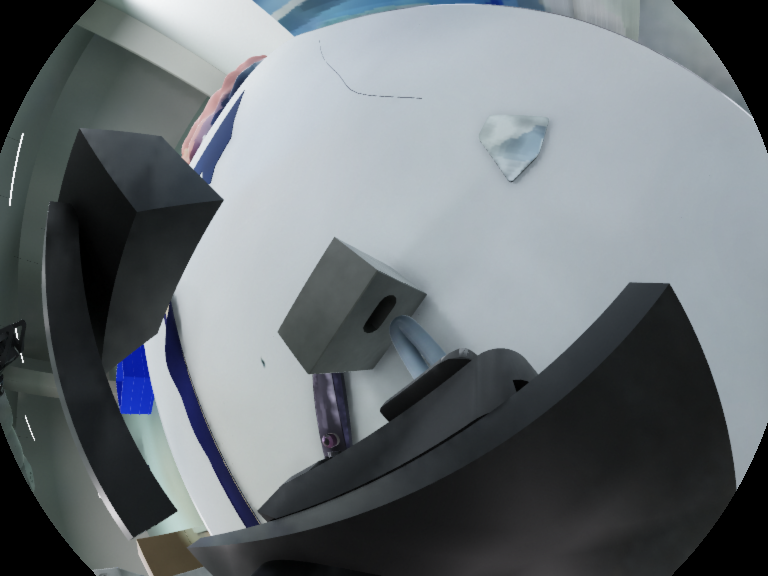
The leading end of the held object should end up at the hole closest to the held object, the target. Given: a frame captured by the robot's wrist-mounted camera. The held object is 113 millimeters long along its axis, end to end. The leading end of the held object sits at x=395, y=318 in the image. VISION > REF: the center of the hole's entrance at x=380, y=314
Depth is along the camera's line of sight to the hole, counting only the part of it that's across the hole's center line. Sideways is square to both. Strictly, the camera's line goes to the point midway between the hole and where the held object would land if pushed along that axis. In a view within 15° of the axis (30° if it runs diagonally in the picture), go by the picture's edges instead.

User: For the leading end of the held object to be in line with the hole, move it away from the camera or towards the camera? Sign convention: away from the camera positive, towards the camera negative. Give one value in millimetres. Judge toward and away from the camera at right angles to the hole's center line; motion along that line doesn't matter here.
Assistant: -0.3

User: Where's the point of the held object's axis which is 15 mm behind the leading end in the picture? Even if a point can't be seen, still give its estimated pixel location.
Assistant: x=411, y=341

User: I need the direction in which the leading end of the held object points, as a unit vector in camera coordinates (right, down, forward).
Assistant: [-0.52, -0.69, 0.50]

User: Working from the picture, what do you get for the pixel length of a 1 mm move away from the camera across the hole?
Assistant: 0.9

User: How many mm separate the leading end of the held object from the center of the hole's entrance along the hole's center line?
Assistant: 7.8 mm

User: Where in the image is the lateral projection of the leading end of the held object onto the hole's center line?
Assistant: x=390, y=323

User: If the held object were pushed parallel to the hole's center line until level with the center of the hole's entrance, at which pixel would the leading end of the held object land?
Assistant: x=384, y=309

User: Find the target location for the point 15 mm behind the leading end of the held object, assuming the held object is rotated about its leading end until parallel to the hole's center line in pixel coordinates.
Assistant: x=416, y=337
